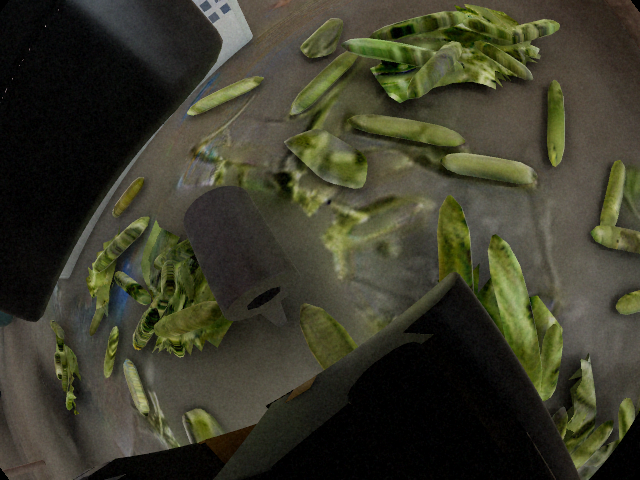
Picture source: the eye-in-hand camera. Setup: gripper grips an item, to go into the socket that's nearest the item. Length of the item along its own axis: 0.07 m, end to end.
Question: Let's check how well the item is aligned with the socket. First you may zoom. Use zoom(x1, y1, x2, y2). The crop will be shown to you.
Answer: zoom(180, 230, 340, 390)
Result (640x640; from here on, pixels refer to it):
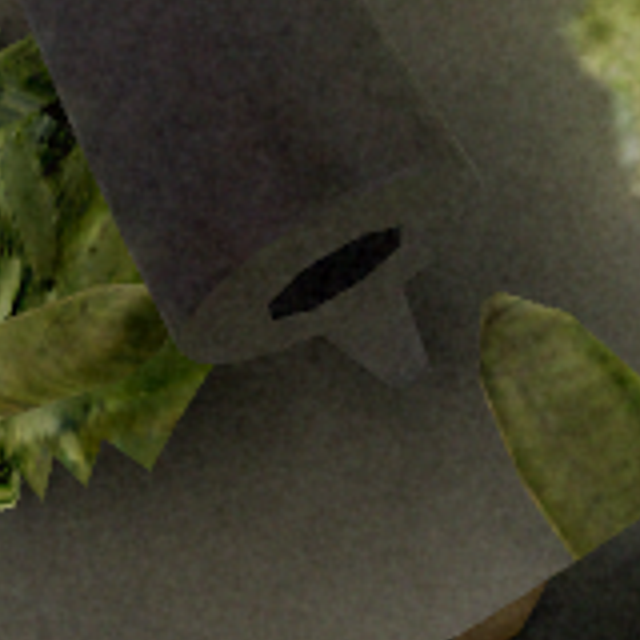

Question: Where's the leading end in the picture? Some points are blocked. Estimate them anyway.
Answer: (490, 298)

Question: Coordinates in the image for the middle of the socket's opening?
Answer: (335, 274)

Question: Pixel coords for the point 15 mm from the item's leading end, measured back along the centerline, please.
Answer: (593, 446)

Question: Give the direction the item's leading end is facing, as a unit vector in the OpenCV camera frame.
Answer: [-0.57, -0.75, 0.34]

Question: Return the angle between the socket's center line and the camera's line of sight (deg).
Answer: 73

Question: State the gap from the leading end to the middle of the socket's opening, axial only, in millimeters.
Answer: 9.6

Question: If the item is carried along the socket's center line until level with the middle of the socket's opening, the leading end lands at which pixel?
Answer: (430, 206)

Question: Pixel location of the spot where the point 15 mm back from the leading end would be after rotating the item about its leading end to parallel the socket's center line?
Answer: (590, 448)
